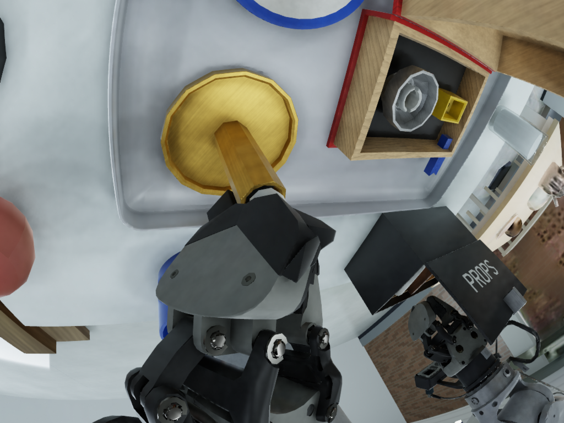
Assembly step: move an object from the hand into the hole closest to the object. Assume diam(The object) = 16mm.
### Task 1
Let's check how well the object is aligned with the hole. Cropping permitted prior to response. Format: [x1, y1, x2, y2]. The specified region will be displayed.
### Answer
[220, 150, 320, 250]
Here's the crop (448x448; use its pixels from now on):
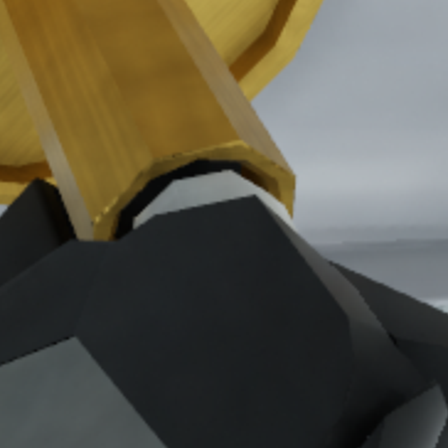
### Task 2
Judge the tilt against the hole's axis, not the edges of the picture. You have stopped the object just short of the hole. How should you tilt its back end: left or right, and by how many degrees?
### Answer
Right, 3°
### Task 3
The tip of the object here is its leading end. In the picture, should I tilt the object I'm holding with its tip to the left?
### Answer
Yes
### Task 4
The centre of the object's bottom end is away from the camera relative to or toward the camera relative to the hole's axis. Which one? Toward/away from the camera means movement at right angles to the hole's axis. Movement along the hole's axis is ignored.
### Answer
toward
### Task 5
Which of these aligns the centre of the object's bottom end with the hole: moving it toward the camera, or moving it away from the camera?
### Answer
away
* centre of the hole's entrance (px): (197, 232)
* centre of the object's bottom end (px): (200, 223)
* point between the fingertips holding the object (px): (265, 267)
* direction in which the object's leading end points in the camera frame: [-0.33, -0.71, 0.62]
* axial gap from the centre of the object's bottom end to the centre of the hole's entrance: 3.2 mm
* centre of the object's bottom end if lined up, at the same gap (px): (206, 252)
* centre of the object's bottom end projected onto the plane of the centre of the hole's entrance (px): (190, 204)
